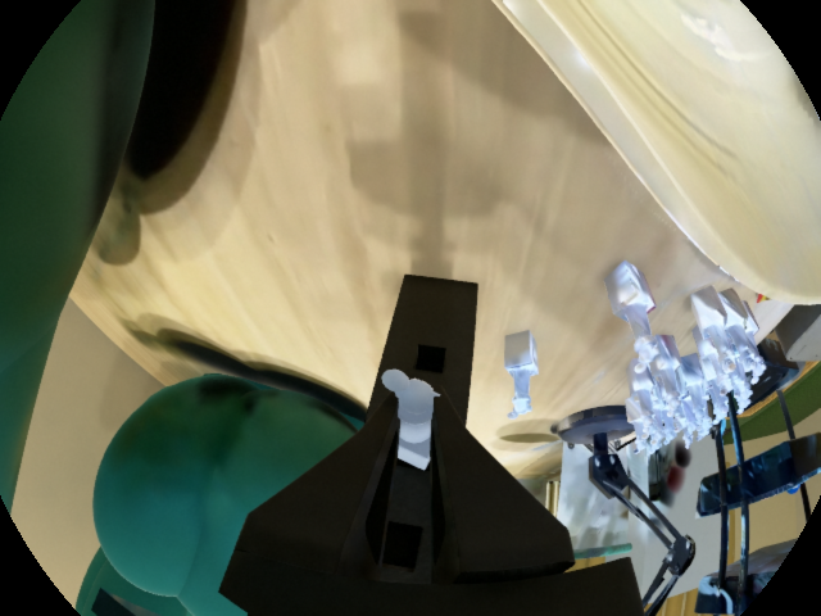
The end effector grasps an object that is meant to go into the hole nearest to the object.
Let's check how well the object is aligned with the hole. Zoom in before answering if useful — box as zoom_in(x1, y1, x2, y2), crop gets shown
zoom_in(330, 360, 470, 500)
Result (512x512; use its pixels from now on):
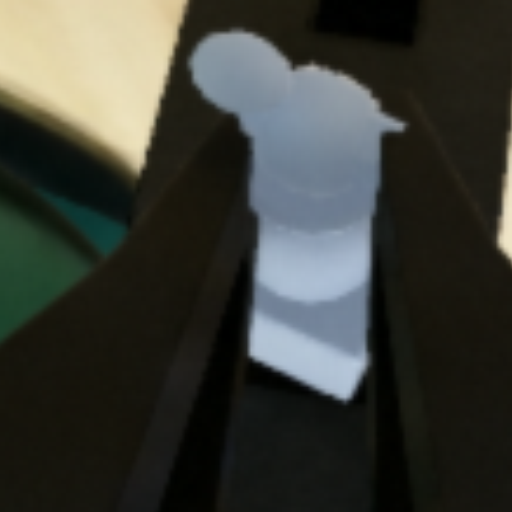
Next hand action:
Roll the object 16 deg counterclockwise, as seen from its rear end. Move the object 2.1 mm down in the image. Then push it straight in.
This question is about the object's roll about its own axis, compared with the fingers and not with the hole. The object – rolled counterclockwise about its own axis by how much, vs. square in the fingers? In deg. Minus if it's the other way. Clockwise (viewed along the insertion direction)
-23
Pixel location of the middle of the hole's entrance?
(307, 311)
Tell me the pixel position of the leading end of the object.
(308, 296)
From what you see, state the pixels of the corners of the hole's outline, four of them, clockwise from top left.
(240, 218), (406, 245), (379, 407), (205, 376)
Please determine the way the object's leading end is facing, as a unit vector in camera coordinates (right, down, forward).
[0.00, 0.61, 0.79]
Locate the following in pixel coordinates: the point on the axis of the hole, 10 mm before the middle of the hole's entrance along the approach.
(307, 294)
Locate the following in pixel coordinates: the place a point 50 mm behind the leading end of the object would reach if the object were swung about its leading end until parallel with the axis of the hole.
(304, 181)
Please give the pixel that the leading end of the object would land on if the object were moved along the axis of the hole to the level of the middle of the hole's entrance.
(308, 297)
